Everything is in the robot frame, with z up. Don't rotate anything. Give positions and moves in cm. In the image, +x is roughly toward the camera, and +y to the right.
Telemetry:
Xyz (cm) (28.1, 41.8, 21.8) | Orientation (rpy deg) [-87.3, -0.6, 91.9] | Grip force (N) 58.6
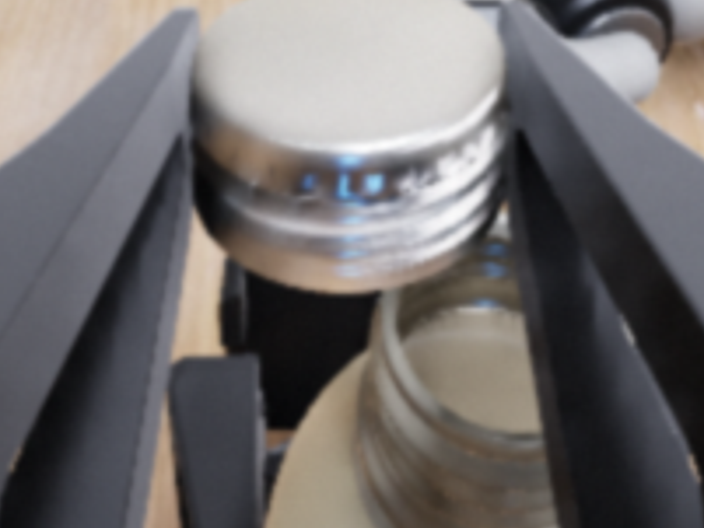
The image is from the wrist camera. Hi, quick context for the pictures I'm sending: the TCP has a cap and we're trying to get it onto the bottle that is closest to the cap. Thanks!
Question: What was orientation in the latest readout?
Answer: [-87.3, -0.6, 91.9]

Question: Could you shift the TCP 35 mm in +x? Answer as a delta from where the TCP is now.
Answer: (3.5, 0.0, 0.0)
